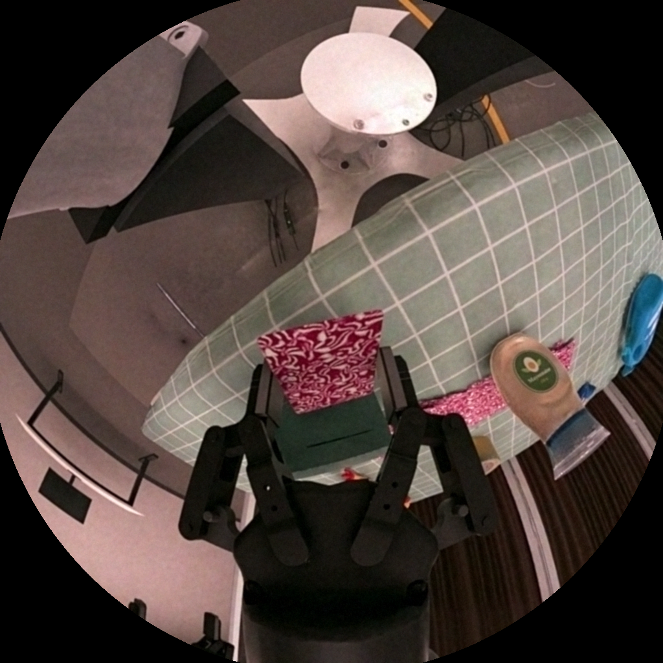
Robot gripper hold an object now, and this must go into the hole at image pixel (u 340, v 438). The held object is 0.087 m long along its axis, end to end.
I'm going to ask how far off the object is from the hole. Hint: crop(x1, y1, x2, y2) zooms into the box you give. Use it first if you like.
crop(230, 300, 460, 530)
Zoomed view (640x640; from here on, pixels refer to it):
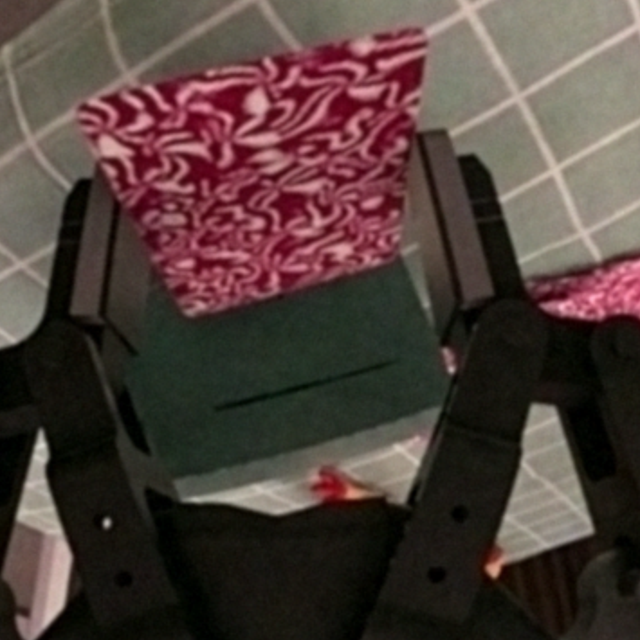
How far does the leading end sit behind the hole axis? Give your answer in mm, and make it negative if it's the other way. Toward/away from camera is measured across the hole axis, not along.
16.3
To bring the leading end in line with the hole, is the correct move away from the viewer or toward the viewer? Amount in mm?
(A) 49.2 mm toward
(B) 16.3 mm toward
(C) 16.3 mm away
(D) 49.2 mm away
B
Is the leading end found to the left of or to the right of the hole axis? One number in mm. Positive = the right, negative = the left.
-0.5
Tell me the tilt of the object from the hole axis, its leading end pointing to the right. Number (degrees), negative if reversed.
1
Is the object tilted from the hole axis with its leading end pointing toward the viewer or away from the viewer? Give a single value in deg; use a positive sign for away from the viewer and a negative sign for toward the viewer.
1
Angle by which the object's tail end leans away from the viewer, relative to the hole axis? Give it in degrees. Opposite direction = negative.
-1
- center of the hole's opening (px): (308, 385)
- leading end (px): (292, 289)
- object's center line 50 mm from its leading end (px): (273, 190)
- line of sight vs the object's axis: 23°
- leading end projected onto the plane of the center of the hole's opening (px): (299, 335)
